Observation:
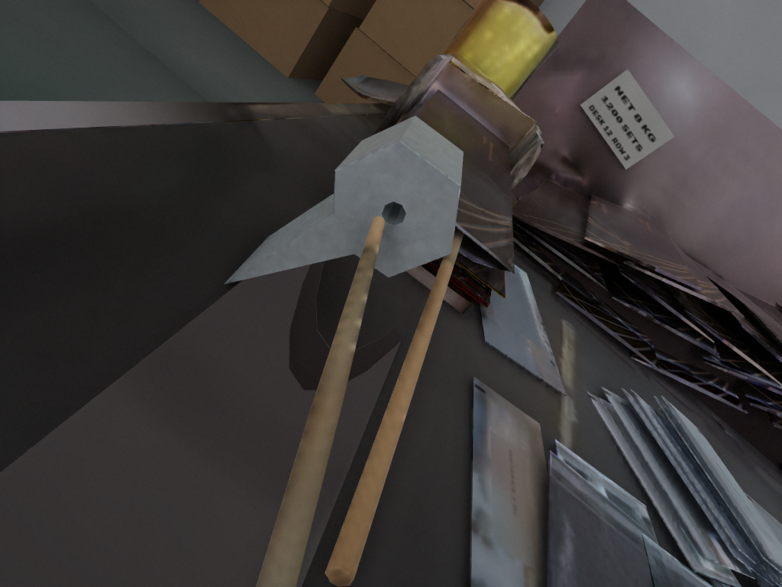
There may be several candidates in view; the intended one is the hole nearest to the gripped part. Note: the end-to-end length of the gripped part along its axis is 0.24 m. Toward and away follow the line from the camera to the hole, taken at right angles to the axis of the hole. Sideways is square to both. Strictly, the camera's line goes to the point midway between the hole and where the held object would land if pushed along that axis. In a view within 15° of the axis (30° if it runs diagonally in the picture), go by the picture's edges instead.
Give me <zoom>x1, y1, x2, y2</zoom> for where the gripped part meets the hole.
<zoom>310, 170, 430, 290</zoom>
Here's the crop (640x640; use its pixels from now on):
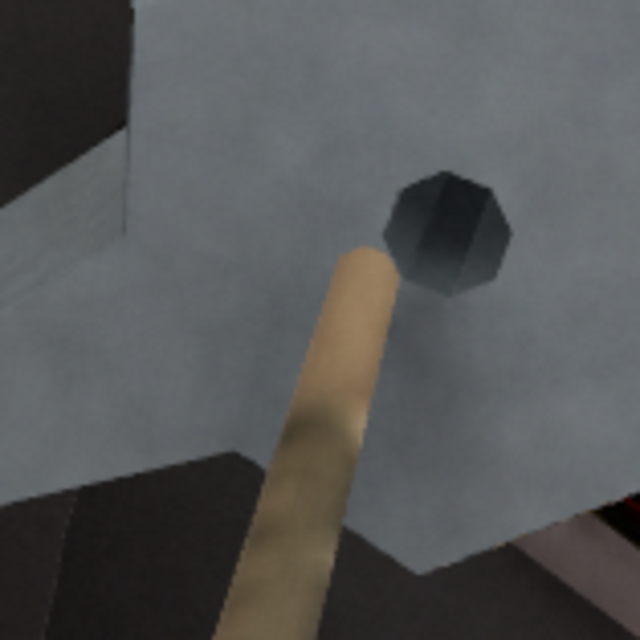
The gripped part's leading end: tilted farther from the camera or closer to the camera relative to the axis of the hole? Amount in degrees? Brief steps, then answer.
If it were straight, the gripped part would be seen about 20° from end-on
It's seen about 33° from end-on
Its rear end leans 33 - 20 = 13° farther from the camera, so its leading end points closer to the camera
Answer: closer, 13 degrees
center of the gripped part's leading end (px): (369, 265)
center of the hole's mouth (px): (447, 234)
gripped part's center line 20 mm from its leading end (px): (298, 517)
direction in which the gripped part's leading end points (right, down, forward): [0.13, -0.63, 0.77]
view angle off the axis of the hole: 19 degrees
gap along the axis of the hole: 6.9 mm
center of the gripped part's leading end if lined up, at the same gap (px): (428, 279)
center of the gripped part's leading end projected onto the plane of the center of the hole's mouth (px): (390, 220)
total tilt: 13 degrees
